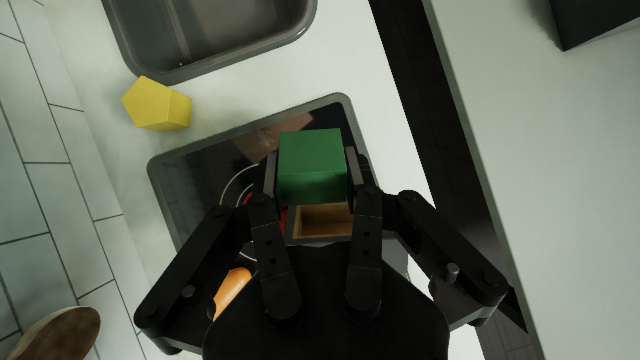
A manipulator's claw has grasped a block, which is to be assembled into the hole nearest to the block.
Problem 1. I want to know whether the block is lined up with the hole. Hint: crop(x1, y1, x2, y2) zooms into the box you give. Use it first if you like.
crop(210, 80, 370, 240)
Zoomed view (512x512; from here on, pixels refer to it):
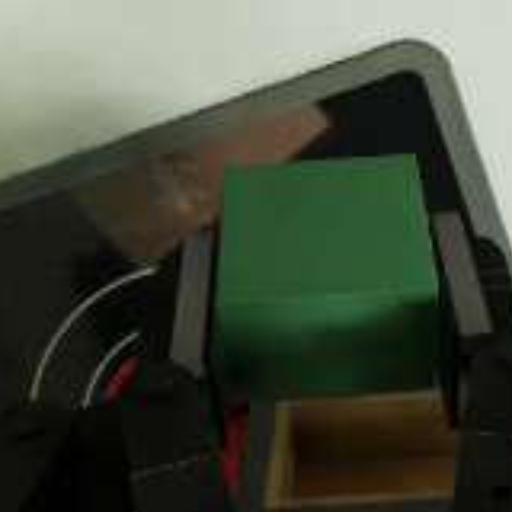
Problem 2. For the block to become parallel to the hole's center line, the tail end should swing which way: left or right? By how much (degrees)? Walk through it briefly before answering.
Leading end at (330, 322)
20 mm back along its center line: (324, 247)
If it were straight, that would be at (324, 225)
The difference has a component of 0.4 px right
At about 5.31 px/mm, that's 0.4 / 5.31 = 0.1 mm
Its tail end leans asin(0.1 / 20) = 0° that way
Final answer: 0°
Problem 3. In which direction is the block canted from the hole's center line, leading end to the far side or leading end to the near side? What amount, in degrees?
far side, 25°
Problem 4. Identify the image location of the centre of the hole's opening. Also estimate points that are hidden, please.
(380, 442)
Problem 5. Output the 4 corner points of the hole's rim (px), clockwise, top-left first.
(288, 405), (464, 395), (490, 487), (278, 499)
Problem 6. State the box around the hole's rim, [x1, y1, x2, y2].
[278, 395, 490, 499]
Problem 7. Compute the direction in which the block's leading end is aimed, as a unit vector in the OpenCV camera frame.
[0.04, 0.70, 0.72]
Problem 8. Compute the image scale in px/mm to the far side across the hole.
2.3
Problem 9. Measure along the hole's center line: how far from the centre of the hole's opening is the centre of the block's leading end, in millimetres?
27.5 mm
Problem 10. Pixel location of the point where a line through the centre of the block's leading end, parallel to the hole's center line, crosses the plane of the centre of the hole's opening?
(339, 444)
